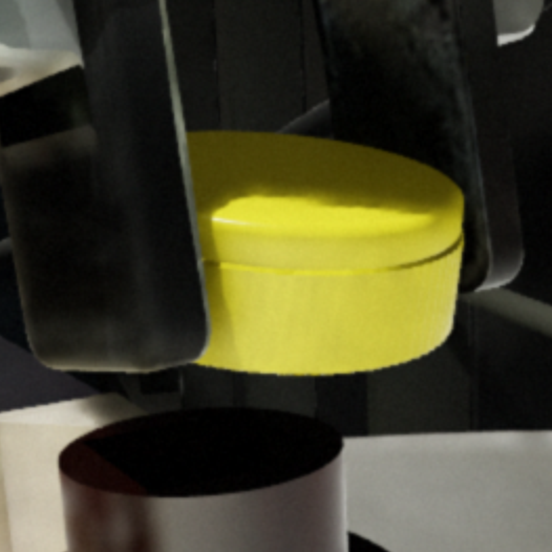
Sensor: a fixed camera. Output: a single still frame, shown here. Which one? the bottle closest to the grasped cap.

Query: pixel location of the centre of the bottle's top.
(201, 447)
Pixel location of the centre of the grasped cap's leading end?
(266, 303)
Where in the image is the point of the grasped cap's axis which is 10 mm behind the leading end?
(273, 213)
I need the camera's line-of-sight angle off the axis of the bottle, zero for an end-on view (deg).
72
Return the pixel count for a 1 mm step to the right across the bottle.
8.9
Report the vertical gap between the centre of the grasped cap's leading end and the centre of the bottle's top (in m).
0.0165
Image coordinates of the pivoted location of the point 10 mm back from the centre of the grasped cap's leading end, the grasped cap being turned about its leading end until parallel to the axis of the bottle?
(261, 210)
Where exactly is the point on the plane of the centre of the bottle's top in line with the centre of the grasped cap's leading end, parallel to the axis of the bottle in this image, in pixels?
(273, 449)
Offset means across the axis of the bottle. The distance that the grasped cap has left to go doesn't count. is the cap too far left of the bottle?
no
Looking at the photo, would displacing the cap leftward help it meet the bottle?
Yes
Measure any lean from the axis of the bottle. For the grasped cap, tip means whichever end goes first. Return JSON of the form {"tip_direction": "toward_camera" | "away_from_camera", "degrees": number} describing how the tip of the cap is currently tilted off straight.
{"tip_direction": "away_from_camera", "degrees": 8}
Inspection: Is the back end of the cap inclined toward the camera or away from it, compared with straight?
The back end is inclined 8° toward the camera.
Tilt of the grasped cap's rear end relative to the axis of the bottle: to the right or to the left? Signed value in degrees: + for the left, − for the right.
-7
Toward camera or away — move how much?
2.1 mm away from the camera.
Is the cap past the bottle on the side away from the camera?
No
